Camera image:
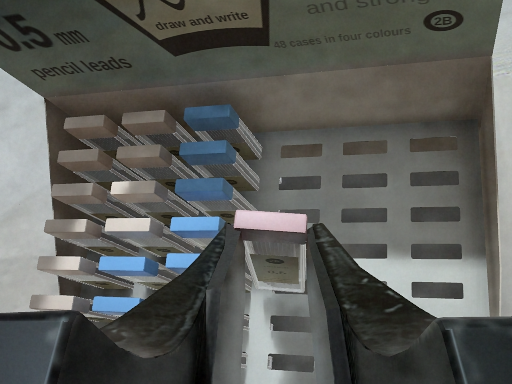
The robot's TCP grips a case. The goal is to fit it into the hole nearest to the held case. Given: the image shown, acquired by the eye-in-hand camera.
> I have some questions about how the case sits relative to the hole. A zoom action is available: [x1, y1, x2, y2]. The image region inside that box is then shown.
[170, 194, 360, 384]
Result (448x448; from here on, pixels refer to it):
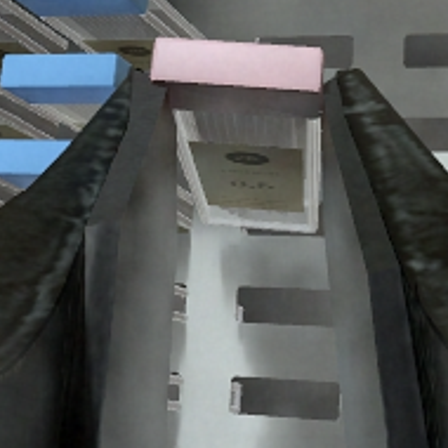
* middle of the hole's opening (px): [293, 218]
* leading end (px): [260, 212]
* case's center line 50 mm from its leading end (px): [246, 124]
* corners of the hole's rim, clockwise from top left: [242, 199], [347, 201], [346, 238], [240, 235]
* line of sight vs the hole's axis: 16.5°
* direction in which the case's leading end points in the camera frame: [0.07, 0.37, 0.93]
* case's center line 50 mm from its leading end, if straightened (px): [154, 145]
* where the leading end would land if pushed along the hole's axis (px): [275, 222]
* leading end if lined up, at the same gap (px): [279, 208]
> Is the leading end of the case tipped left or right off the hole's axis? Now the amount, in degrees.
left, 13.2°
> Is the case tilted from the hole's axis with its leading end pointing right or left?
left
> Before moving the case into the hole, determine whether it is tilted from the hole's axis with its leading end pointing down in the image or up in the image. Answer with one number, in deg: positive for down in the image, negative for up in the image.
2.5
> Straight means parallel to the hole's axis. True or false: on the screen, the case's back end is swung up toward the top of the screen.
True
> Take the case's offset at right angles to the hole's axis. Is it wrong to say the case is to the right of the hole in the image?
Yes
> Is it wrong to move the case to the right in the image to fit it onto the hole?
No
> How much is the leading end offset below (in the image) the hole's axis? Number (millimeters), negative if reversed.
0.5
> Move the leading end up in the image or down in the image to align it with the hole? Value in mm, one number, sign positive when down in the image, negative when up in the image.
-0.5
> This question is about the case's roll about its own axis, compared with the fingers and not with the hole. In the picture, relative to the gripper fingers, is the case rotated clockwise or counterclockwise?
It's rotated clockwise.
